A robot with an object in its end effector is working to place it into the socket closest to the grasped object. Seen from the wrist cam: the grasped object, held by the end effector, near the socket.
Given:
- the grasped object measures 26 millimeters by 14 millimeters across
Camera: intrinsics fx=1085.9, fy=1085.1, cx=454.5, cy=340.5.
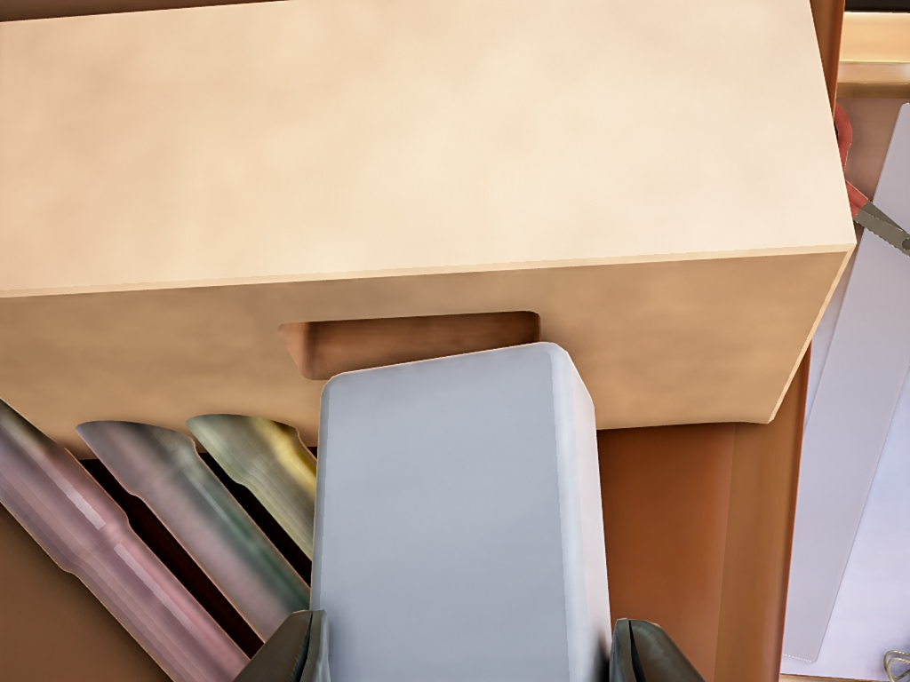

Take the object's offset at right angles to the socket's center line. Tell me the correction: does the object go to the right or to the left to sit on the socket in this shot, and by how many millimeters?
To the left, 4.6 millimeters

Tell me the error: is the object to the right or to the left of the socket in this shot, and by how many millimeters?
To the right, 4.6 millimeters

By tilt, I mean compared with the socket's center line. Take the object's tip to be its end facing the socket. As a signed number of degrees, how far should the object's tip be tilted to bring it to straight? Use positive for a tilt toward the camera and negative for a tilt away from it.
+2°

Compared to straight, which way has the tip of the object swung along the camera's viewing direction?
Away from the camera

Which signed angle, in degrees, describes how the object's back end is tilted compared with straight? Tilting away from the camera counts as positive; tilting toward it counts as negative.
-2°

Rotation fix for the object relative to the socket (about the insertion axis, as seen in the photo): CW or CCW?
CW
